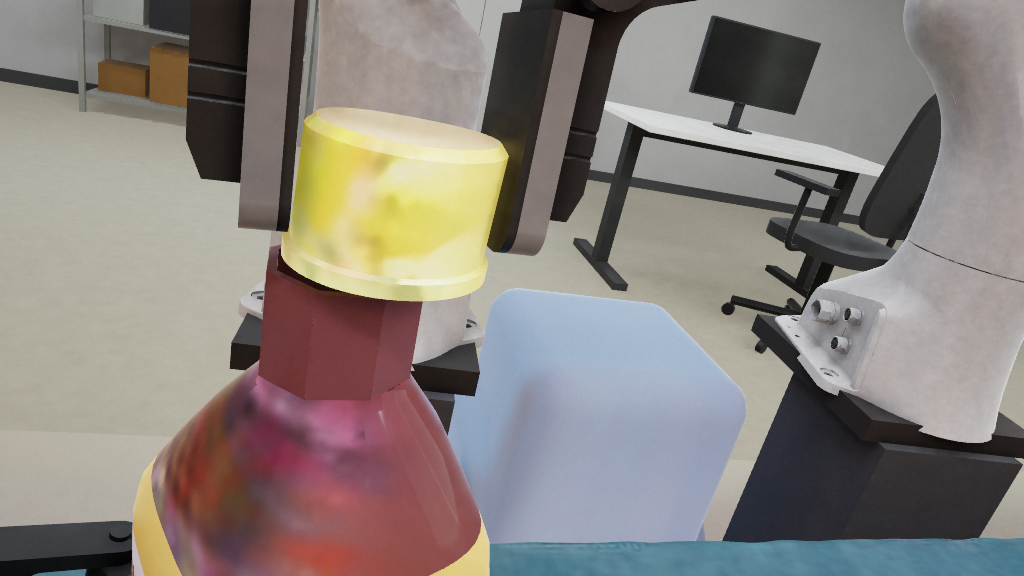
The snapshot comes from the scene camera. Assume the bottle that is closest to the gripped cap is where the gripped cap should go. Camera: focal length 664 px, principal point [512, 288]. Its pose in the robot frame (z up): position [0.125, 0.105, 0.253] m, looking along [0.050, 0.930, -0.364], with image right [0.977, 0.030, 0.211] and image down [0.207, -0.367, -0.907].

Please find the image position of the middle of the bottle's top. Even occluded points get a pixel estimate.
[347, 264]
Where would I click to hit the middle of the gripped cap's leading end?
[385, 263]
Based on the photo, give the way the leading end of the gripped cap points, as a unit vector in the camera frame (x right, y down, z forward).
[-0.22, 0.91, 0.35]
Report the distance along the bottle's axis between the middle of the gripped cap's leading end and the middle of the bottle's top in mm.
3.3 mm
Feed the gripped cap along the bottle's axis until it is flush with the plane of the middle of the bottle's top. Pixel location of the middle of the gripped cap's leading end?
[383, 281]
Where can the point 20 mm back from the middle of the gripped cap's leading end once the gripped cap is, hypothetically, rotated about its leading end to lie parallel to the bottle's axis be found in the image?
[404, 144]
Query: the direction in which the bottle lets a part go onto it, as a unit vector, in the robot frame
[0.00, 0.00, -1.00]
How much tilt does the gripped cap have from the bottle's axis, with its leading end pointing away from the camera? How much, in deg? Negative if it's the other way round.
-1
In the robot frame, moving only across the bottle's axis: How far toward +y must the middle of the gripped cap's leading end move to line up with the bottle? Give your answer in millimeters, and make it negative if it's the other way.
+3.8
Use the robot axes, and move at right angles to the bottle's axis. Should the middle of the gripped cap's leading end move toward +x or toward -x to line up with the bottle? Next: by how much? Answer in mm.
-x, 7.1 mm
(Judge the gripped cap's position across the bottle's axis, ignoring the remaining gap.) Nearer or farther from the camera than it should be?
nearer
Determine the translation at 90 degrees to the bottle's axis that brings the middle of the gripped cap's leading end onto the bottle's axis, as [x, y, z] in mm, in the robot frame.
[-7.1, 3.8, 0.0]
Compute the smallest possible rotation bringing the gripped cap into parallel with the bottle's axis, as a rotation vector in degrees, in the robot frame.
[1, 0, 0]
